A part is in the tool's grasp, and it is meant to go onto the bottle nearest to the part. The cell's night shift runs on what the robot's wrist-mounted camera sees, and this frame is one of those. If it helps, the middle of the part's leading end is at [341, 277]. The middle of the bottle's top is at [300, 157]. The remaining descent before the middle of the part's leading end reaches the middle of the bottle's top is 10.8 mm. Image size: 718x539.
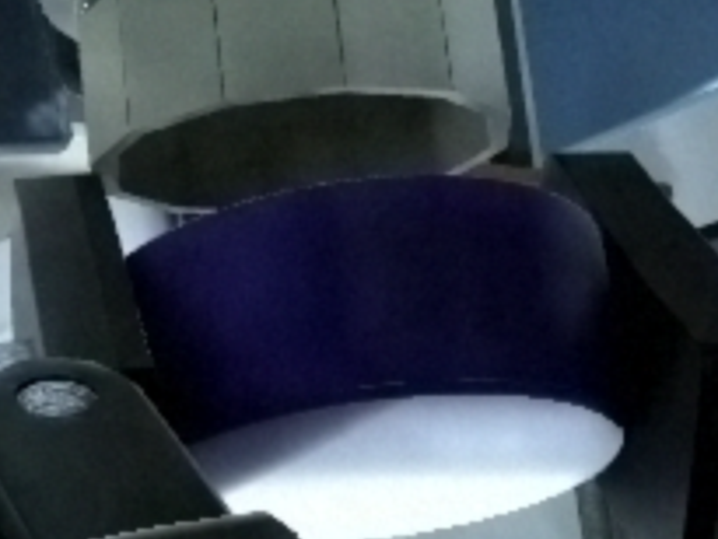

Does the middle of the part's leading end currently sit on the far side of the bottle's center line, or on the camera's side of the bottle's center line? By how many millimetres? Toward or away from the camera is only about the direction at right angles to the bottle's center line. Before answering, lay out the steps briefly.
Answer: Leading end at [341, 277], bottle at [300, 157]
Gap along the axis ≈ 10.8 mm
Pushed straight on, it lands at [326, 152]
Its miss has a component of 2.2 px towards the camera
Scale that way ≈ 3.38 px/mm
Offset = 2.2 / 3.38 = 0.7 mm
=> Camera's side, 0.7 mm
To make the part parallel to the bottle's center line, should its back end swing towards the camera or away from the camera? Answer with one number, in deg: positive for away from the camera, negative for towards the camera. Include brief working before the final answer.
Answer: Leading end at [341, 277]
10 mm back along its center line: [358, 394]
If it were straight, that would be at [355, 399]
The difference has a component of 3.2 px towards the camera
At about 2.06 px/mm, that's 3.2 / 2.06 = 1.6 mm
Its back end leans asin(1.6 / 10) = 9° that way, so its leading end points away from the camera
=> 9
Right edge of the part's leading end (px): [601, 245]
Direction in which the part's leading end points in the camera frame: [-0.05, -0.89, 0.44]
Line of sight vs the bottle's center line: 74 deg
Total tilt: 9 deg
